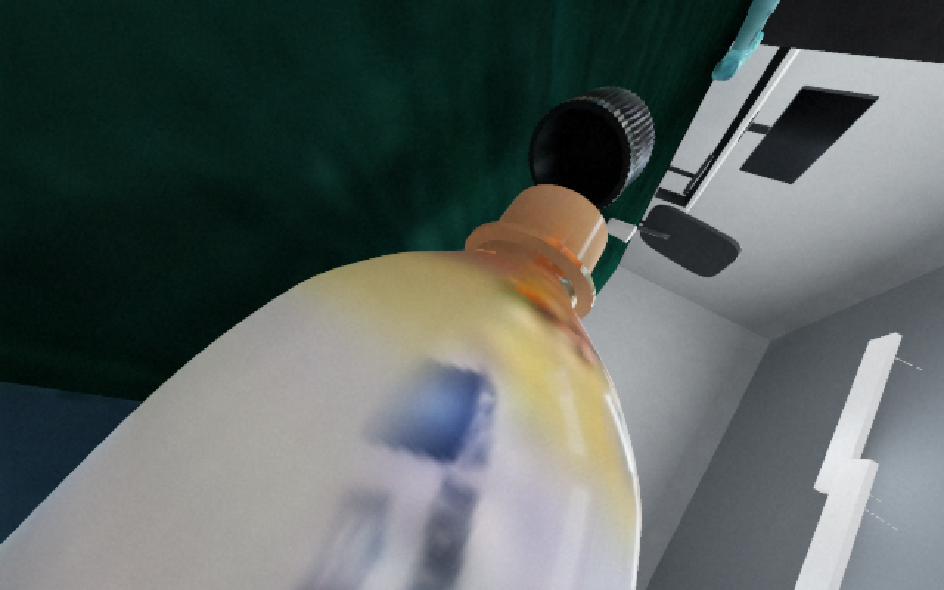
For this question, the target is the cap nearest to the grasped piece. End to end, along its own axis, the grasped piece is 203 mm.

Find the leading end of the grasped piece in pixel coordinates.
[555, 228]

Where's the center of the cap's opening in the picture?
[573, 164]

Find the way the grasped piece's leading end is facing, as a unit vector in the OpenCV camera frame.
[0.54, -0.76, 0.37]

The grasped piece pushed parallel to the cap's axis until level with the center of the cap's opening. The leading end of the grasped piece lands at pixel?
[594, 194]

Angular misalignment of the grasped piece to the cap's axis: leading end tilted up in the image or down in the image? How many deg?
13 degrees up
